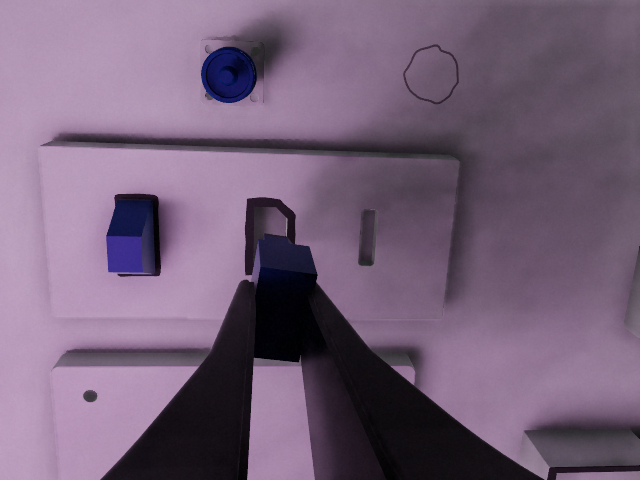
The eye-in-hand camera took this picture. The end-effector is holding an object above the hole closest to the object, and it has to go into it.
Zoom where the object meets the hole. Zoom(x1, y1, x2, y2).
zoom(200, 170, 370, 340)
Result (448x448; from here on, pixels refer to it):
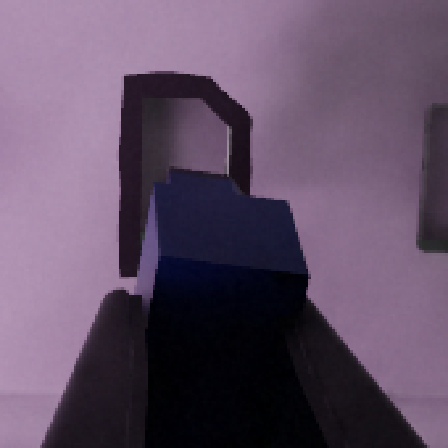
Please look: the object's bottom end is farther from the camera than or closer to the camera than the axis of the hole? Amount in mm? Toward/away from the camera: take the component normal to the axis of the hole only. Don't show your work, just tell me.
0 mm
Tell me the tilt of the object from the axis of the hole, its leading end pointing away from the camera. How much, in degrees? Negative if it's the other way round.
-4
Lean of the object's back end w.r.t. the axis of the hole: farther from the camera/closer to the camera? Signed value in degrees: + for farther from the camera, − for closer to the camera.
4
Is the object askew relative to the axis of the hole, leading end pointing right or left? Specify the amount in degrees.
1° left
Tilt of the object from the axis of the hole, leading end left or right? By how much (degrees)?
1° left
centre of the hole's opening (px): (185, 178)
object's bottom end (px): (195, 253)
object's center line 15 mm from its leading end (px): (203, 322)
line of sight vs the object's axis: 23°
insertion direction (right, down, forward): [-0.09, -0.29, 0.95]
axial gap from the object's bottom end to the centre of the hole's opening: 25 mm
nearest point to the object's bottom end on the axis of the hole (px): (189, 253)
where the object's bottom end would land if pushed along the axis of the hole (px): (190, 179)
